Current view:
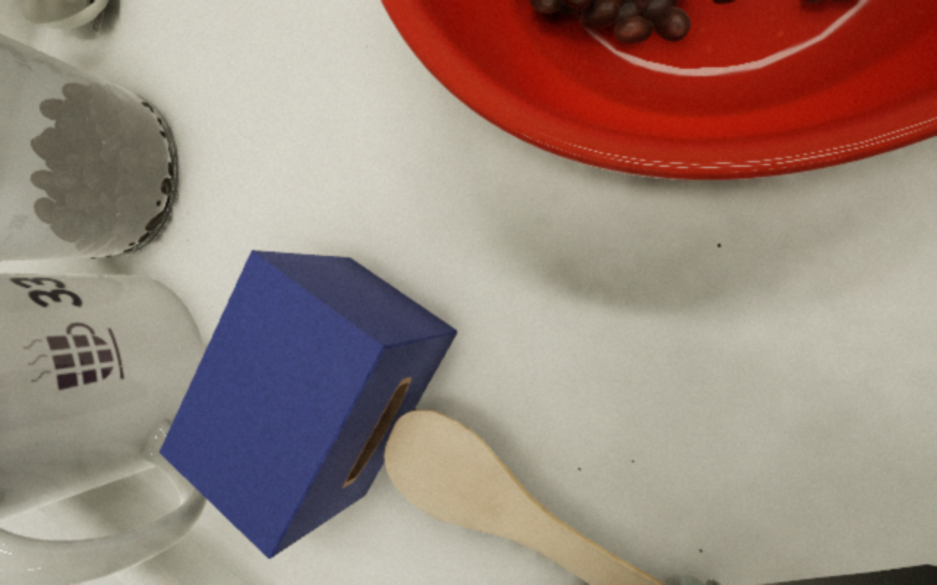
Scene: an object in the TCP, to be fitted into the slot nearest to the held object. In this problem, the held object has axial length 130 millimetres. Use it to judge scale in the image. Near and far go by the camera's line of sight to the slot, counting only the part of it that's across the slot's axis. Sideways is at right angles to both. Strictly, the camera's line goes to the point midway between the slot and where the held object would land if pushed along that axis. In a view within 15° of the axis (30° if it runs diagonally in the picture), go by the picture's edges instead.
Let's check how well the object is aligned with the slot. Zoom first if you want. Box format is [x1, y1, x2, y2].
[260, 155, 690, 585]
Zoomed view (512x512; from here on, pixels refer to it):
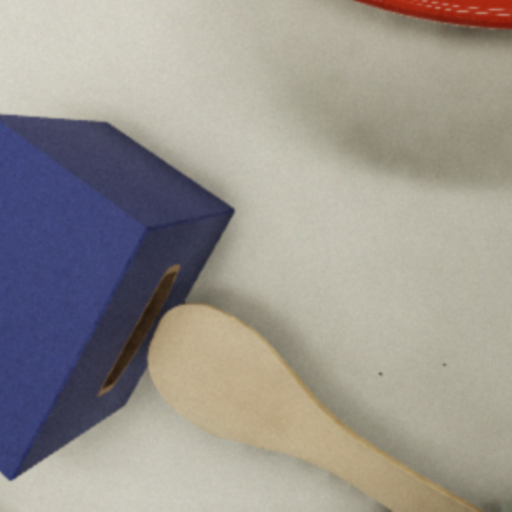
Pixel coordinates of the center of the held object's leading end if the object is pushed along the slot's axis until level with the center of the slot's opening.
(150, 326)
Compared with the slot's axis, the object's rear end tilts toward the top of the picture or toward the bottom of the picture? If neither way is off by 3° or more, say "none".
up
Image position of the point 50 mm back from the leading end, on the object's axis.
(327, 441)
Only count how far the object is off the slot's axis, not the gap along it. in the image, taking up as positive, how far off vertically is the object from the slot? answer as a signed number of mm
+1.7 mm
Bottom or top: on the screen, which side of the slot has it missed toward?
top
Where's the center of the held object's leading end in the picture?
(155, 331)
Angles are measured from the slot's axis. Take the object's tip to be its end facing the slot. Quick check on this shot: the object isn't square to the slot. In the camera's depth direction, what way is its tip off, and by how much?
Away from the camera, 3°
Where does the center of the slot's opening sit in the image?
(141, 329)
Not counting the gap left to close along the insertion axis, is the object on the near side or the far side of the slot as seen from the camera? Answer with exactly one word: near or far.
far
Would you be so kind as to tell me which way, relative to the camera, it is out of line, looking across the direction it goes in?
Away from the camera
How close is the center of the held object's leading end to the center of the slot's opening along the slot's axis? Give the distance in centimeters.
0.20 cm
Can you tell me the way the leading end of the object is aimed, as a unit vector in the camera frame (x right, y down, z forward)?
[-0.84, -0.43, 0.33]
